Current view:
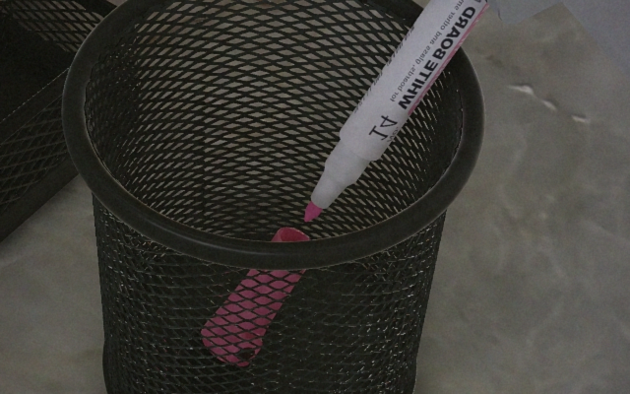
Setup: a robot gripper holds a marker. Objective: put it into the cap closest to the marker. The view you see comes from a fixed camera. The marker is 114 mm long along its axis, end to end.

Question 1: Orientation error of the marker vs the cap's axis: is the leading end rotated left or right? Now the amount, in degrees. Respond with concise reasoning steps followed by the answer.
Leading end at [305, 220]
50 mm back along its center line: [421, 56]
If it were straight, that would be at [420, 57]
The difference has a component of 0.3 px right
At about 4.63 px/mm, that's 0.3 / 4.63 = 0.1 mm
Its tail end leans asin(0.1 / 50) = 0° that way
Final answer: 0 degrees
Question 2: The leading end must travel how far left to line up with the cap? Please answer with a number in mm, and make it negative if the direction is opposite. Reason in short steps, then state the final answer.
Leading end at [305, 220], cap at [297, 242]
Gap along the axis ≈ 6.7 mm
Pushed straight in, it lands at [291, 240]
Its miss has a component of 5.8 px left
Scale that way ≈ 4.24 px/mm
Offset = 5.8 / 4.24 = 1.4 mm
Final answer: -1.4
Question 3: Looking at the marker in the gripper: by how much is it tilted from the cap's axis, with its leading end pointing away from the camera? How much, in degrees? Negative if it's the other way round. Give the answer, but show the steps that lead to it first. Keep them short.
Leading end at [305, 220]
50 mm back along its center line: [421, 56]
If it were straight, that would be at [420, 57]
The difference has a component of 0.7 px farther from the camera
At about 1.76 px/mm, that's 0.7 / 1.76 = 0.4 mm
Its tail end leans asin(0.4 / 50) = 0° that way
Final answer: 0
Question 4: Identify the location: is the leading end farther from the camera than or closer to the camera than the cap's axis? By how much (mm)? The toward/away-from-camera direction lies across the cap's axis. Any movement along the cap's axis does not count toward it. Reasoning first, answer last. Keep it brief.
Leading end at [305, 220], cap at [297, 242]
Gap along the axis ≈ 6.7 mm
Pushed straight in, it lands at [291, 240]
Its miss has a component of 1.6 px closer to the camera
Scale that way ≈ 2.21 px/mm
Offset = 1.6 / 2.21 = 0.7 mm
Final answer: Closer, 0.7 mm
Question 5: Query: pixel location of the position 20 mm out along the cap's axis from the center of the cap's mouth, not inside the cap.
[340, 181]
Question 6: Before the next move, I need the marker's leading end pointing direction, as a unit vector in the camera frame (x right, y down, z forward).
[-0.50, 0.72, 0.48]
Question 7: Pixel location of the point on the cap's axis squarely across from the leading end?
[311, 222]
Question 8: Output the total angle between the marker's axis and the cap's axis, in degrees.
0 degrees
